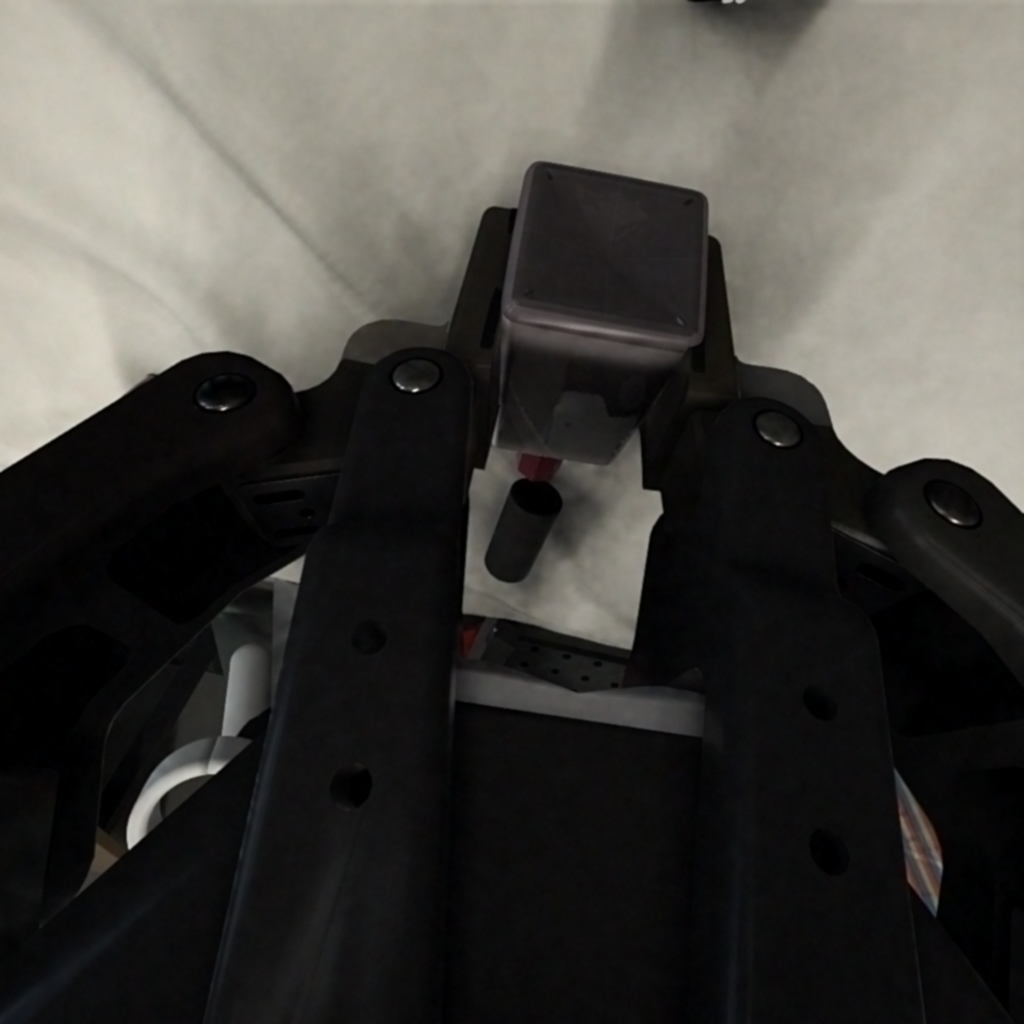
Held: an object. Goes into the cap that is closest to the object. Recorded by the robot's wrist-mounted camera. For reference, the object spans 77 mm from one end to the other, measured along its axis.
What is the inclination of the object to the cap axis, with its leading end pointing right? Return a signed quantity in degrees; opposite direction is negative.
1
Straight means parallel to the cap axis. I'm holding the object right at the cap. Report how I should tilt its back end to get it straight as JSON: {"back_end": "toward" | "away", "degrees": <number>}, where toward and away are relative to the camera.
{"back_end": "away", "degrees": 29}
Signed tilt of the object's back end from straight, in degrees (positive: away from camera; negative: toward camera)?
-29°
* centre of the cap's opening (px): (536, 496)
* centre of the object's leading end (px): (537, 461)
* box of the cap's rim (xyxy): [514, 479, 558, 513]
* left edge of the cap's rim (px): (515, 486)
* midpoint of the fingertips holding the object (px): (587, 283)
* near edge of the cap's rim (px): (530, 510)
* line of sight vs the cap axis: 49°
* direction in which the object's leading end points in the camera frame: [-0.08, 0.28, 0.96]
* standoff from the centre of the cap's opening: 13.0 mm
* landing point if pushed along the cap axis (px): (524, 493)
